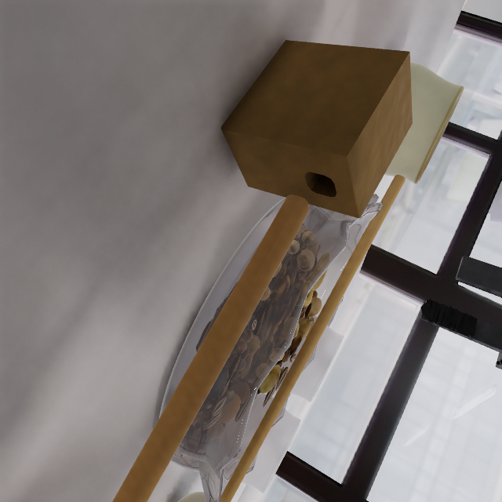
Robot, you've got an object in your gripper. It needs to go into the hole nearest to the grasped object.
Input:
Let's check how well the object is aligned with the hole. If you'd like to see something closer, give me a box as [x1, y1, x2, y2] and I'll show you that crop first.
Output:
[230, 120, 410, 300]
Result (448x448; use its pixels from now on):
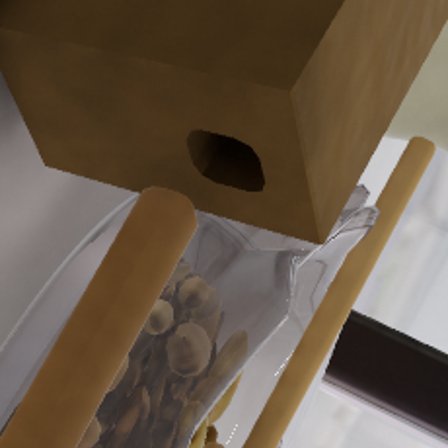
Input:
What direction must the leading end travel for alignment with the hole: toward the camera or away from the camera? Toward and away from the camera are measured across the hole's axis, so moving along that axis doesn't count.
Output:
Away
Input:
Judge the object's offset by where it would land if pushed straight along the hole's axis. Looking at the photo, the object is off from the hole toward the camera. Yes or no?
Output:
Yes
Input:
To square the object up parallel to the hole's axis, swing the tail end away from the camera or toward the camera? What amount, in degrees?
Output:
1.7° toward
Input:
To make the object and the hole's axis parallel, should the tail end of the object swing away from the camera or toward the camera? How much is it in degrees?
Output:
1.7° toward
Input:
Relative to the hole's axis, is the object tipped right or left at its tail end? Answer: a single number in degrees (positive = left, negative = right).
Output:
-2.0
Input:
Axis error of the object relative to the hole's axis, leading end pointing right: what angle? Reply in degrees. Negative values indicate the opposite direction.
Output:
-2.0
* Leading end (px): (173, 202)
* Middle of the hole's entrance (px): (225, 161)
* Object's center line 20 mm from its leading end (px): (95, 341)
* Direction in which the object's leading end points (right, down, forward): [0.48, -0.82, 0.31]
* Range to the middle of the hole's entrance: 15.0 cm
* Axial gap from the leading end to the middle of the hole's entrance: 9.6 mm
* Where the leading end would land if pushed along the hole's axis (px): (210, 143)
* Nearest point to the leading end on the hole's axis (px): (189, 220)
